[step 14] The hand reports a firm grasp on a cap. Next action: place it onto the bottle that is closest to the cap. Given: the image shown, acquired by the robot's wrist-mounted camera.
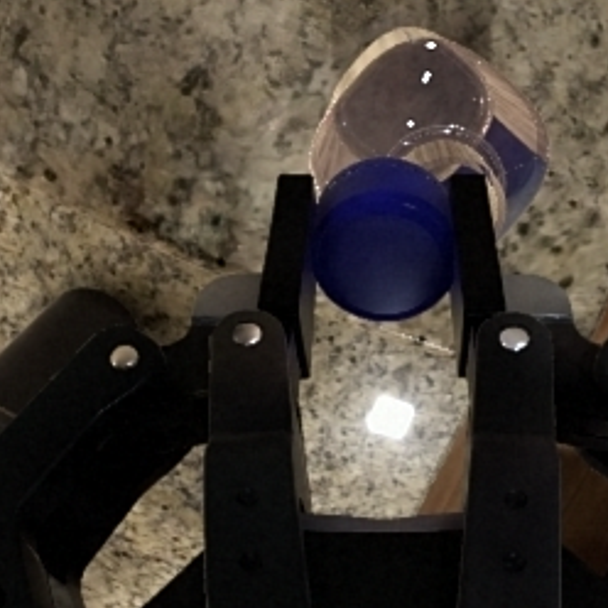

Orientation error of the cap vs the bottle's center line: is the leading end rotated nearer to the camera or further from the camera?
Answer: nearer
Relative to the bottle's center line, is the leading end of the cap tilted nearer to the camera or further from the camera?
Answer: nearer
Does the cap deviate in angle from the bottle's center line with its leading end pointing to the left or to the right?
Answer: right
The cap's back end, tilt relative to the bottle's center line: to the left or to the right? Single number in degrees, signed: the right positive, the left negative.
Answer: -2.7
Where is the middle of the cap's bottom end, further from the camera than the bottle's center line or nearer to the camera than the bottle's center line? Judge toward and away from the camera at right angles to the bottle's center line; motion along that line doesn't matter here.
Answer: nearer
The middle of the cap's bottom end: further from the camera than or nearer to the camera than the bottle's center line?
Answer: nearer
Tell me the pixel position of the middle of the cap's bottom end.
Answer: x=385, y=222
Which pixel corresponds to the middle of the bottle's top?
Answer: x=451, y=210
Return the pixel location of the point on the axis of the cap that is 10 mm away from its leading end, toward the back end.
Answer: x=385, y=242
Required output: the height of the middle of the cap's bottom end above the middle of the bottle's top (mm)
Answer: 8.1
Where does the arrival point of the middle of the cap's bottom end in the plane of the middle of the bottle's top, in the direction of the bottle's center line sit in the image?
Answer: x=384, y=211
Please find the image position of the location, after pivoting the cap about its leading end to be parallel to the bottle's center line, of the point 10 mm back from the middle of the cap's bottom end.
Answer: x=385, y=236
